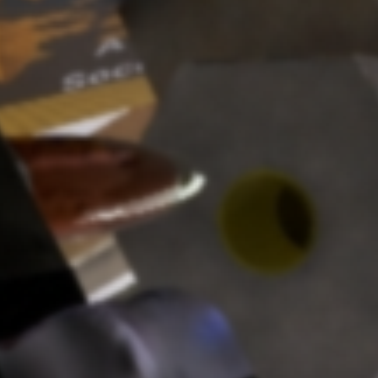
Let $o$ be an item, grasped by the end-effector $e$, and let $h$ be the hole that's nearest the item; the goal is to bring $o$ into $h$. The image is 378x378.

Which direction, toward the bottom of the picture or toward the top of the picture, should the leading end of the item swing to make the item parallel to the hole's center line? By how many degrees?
Up, 1°
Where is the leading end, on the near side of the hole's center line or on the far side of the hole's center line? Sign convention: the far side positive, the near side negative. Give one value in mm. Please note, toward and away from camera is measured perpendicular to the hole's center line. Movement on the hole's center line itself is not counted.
+5
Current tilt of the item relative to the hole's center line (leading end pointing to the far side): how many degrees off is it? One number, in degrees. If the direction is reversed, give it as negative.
0
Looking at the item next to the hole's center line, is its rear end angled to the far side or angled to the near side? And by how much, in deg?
0°
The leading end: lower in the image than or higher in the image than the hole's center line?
Higher
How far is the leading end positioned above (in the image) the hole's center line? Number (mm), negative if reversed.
+9
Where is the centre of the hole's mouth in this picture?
(266, 222)
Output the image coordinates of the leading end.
(194, 178)
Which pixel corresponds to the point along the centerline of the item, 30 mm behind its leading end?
(95, 185)
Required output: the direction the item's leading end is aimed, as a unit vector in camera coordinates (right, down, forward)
[0.52, 0.09, 0.85]
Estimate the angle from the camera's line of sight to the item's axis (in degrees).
25°
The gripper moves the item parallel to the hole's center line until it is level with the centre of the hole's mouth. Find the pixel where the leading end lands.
(230, 174)
